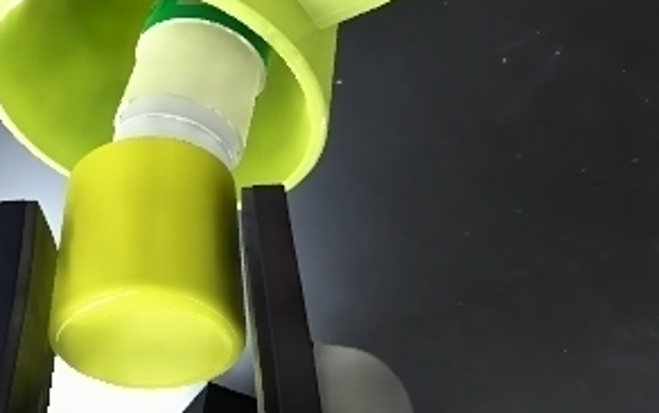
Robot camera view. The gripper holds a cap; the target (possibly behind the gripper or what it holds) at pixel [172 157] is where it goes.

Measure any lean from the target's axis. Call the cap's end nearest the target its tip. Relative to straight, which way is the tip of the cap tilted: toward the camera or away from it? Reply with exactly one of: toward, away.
away
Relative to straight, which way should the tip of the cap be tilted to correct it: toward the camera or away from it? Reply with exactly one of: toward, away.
toward
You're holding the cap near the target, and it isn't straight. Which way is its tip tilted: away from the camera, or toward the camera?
away
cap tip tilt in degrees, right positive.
-12.8
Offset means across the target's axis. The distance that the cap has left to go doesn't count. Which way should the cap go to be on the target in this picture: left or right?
right
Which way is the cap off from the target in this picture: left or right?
left
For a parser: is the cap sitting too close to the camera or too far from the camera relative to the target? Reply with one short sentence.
It is too close to the camera.
